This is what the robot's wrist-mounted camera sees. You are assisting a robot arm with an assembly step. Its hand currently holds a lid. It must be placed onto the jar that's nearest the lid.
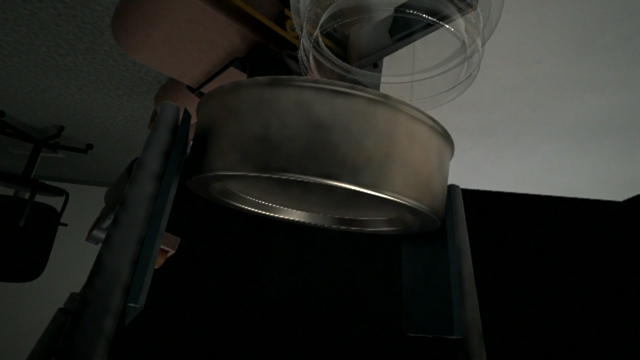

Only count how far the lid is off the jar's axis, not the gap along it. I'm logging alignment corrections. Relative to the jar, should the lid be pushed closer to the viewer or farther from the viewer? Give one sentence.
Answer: It should be pushed farther from the viewer.
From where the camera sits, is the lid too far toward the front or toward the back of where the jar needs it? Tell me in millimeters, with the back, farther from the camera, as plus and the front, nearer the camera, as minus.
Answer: -9 mm
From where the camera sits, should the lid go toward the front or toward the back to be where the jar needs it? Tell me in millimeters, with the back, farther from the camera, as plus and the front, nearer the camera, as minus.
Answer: +9 mm
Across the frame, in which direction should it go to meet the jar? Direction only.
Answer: right
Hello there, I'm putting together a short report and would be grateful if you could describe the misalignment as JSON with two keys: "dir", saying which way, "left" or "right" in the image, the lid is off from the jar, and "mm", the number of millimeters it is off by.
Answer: {"dir": "left", "mm": 16}
